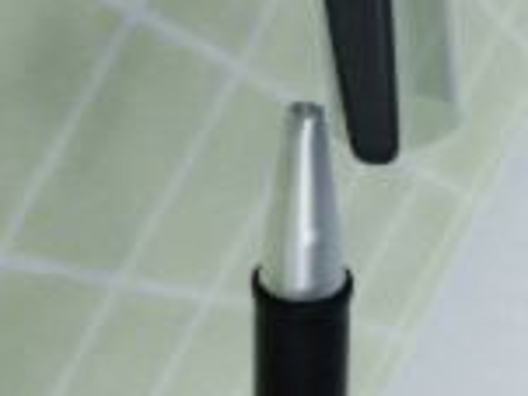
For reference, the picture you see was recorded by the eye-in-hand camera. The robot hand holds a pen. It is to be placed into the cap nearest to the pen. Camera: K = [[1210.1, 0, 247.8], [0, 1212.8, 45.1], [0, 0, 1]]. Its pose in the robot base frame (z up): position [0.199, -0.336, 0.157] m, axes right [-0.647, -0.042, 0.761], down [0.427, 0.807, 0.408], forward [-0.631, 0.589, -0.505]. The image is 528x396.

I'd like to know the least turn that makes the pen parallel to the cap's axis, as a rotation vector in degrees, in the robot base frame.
[6, -2, 4]
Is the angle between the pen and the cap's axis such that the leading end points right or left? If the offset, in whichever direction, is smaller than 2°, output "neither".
right
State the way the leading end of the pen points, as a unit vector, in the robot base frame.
[-0.16, -0.97, -0.19]
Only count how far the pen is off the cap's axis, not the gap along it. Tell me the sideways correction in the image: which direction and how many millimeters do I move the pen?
Right, 7 mm
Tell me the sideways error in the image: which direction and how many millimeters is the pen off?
Left, 7 mm
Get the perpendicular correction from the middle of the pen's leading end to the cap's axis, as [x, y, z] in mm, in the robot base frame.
[-0.3, -2.5, 8.0]
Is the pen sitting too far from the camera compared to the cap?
Yes
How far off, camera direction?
5 mm too far from the camera.
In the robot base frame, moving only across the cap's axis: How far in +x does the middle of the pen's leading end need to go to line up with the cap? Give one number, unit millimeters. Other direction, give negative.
0
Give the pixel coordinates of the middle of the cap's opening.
(395, 120)
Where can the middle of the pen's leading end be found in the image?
(304, 108)
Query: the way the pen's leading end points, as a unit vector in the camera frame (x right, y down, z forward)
[0.00, -0.93, -0.38]
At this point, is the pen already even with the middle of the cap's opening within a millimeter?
yes
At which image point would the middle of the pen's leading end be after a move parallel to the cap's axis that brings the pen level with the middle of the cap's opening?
(304, 102)
